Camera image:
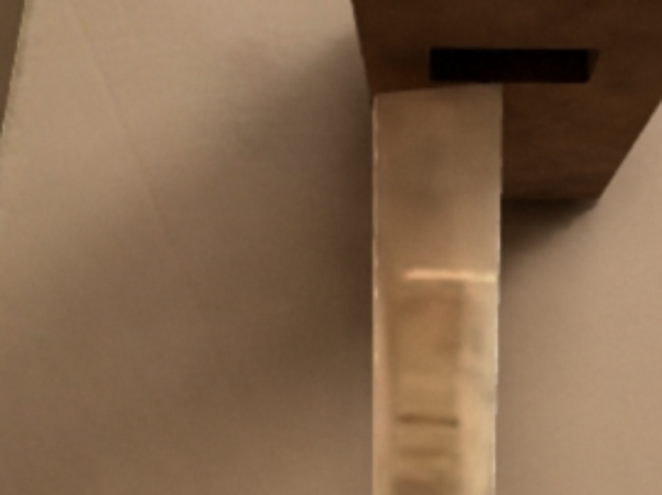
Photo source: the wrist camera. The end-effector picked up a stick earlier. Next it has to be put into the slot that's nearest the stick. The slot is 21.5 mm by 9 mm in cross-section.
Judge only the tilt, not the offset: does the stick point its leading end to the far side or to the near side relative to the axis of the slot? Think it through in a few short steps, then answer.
Leading end at (440, 86)
30 mm back along its center line: (441, 318)
If it were straight, that would be at (438, 315)
The difference has a component of 4.7 px to the far side
At about 1.44 px/mm, that's 4.7 / 1.44 = 3.3 mm
Its rear end leans asin(3.3 / 30) = 6° that way, so its leading end points to the near side
So: near side
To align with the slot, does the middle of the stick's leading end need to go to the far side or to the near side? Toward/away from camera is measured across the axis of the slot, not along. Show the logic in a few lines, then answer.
Leading end at (440, 86), slot at (511, 66)
Gap along the axis ≈ 2.2 mm
Pushed straight in, it lands at (440, 71)
Its miss has a component of 4.4 px to the far side
Scale that way ≈ 3.75 px/mm
Offset = 4.4 / 3.75 = 1.2 mm
So: near side
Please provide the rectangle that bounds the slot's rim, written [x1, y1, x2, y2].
[427, 47, 602, 83]
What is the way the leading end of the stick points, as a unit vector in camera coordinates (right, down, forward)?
[-0.01, -1.00, 0.10]
